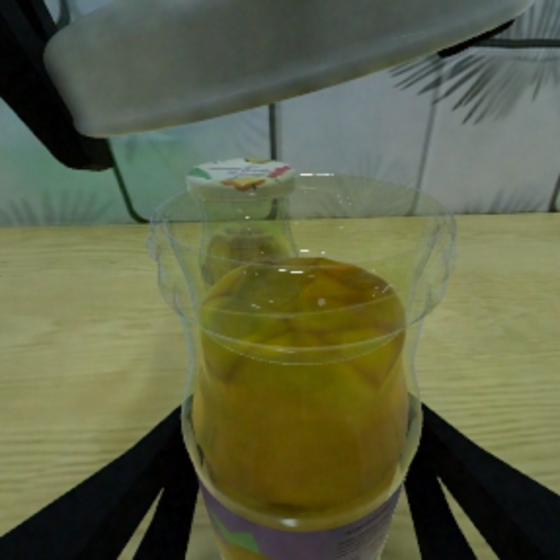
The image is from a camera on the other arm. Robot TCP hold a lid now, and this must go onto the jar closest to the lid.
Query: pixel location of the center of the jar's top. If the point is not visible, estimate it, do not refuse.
(302, 202)
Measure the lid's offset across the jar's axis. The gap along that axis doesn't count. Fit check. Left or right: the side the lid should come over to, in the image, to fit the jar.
Right
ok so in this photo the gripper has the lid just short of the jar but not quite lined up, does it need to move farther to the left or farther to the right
farther to the right
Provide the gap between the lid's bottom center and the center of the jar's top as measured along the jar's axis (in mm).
20.7 mm
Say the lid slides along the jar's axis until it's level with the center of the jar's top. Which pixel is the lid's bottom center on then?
(289, 207)
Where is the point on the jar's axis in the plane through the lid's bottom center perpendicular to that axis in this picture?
(303, 64)
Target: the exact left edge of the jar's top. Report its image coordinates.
(155, 202)
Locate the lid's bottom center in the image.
(287, 63)
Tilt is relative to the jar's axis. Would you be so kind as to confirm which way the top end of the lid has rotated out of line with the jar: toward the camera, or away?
Toward
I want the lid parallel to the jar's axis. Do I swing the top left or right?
right
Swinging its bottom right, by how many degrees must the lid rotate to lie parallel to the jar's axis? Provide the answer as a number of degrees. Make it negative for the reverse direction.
-13
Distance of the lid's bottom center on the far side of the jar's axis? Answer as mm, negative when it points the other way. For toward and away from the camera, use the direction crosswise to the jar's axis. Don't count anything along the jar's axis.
-2.5
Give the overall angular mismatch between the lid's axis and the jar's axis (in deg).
14°
